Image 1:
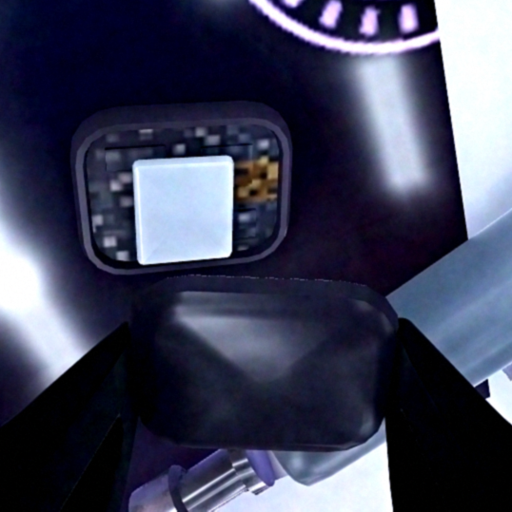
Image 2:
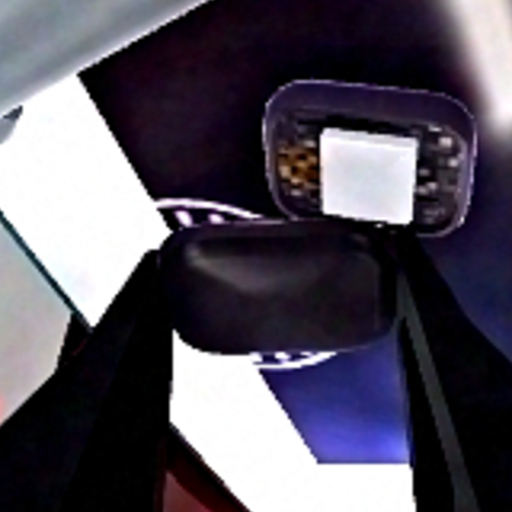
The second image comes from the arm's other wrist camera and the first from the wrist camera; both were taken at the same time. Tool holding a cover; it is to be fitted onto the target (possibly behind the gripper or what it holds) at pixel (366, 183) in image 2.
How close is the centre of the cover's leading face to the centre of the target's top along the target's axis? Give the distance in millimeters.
35.4 mm

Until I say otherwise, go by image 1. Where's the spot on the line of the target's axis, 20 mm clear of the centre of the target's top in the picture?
x=194, y=274

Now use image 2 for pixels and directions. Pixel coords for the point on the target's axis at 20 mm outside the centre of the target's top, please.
x=349, y=255

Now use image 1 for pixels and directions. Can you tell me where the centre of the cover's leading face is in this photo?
x=263, y=362

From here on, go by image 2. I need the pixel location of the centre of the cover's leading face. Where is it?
x=280, y=285

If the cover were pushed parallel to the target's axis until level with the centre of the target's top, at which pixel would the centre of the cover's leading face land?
x=320, y=152

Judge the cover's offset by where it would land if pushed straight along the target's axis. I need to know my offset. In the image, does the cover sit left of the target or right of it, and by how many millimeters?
Left of it, 11.1 mm

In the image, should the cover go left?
No

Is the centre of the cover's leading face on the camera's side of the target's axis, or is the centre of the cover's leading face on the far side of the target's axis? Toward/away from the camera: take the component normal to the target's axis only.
Camera's side

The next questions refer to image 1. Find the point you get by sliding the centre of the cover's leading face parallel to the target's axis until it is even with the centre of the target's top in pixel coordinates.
x=232, y=241

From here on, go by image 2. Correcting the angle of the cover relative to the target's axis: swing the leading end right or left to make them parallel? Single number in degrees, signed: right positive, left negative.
13

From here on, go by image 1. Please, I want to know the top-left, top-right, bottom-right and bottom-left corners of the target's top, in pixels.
x=131, y=165, x=235, y=160, x=233, y=259, x=136, y=268

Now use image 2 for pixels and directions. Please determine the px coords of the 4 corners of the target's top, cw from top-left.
x=318, y=136, x=417, y=148, x=410, y=228, x=320, y=215

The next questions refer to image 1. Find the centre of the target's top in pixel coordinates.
x=185, y=215

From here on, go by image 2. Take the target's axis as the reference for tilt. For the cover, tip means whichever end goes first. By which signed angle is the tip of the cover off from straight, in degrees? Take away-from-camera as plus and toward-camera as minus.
+4°

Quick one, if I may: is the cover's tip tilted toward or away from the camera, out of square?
Away

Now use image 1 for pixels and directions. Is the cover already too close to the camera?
No
